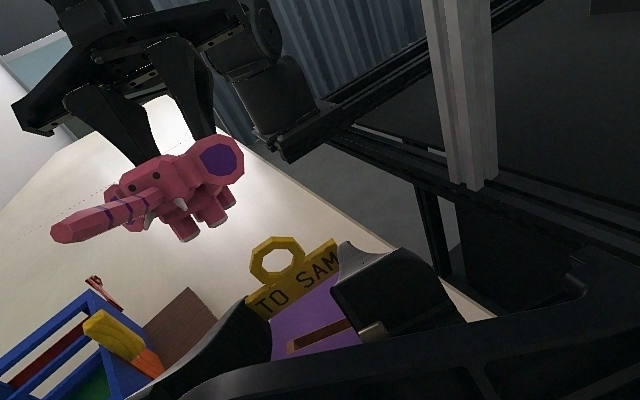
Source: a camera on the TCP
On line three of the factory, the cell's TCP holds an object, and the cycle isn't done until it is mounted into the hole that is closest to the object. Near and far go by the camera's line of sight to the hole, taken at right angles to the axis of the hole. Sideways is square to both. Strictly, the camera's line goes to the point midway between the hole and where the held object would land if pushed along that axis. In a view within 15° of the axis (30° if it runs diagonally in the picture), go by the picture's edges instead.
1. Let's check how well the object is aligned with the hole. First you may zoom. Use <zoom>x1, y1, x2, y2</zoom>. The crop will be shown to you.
<zoom>200, 180, 420, 400</zoom>
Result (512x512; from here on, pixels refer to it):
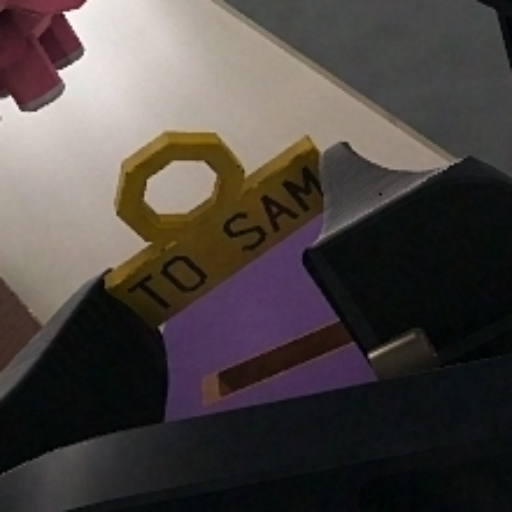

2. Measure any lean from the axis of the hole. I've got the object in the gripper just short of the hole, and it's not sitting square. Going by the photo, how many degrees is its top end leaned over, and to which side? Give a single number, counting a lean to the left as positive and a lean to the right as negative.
6.9°

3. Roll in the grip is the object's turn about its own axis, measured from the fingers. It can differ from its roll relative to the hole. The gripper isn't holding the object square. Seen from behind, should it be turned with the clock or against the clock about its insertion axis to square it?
It should be turned with the clock.

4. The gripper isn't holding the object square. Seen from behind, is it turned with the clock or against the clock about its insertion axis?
It's turned against the clock.

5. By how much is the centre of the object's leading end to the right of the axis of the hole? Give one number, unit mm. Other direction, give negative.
-4

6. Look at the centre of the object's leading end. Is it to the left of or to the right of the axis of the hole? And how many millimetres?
left, 4 mm

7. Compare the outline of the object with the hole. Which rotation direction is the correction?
Clockwise

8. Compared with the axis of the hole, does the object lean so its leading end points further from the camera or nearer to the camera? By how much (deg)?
further, 0.6°

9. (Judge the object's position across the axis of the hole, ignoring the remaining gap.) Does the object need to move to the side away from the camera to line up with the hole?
No

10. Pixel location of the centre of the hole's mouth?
(324, 340)

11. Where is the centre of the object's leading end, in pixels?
(248, 257)

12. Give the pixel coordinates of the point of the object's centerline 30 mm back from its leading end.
(167, 174)

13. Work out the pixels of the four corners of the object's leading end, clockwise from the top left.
(147, 318), (343, 182), (350, 194), (151, 333)

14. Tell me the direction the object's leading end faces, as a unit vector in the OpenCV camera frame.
[0.47, 0.67, 0.57]

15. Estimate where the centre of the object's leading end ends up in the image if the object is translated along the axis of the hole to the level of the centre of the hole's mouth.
(298, 330)
